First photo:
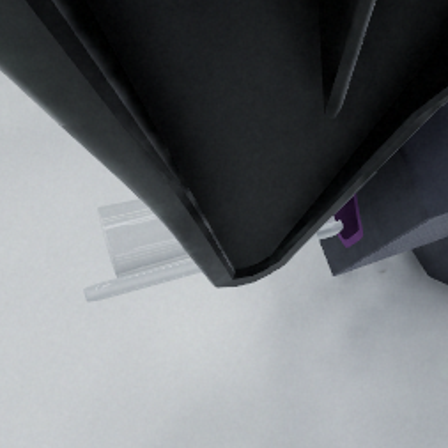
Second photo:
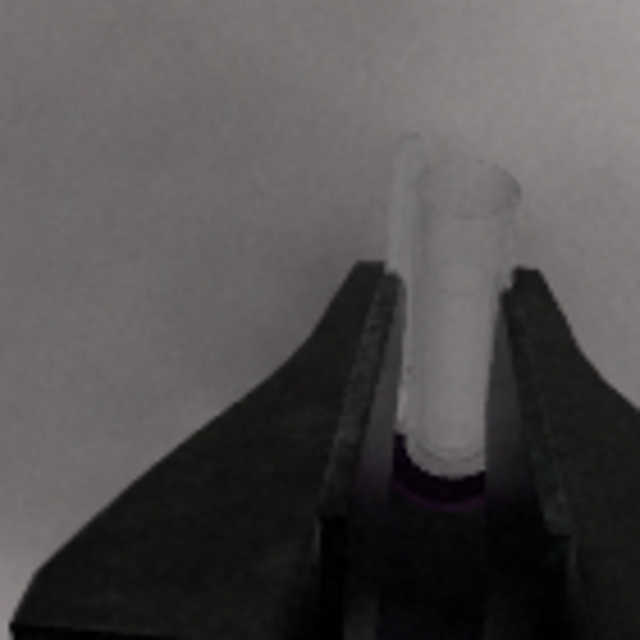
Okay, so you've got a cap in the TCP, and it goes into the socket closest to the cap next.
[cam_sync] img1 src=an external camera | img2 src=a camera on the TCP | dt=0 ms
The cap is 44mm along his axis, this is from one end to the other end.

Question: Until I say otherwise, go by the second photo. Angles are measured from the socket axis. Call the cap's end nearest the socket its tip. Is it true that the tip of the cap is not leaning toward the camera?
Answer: No
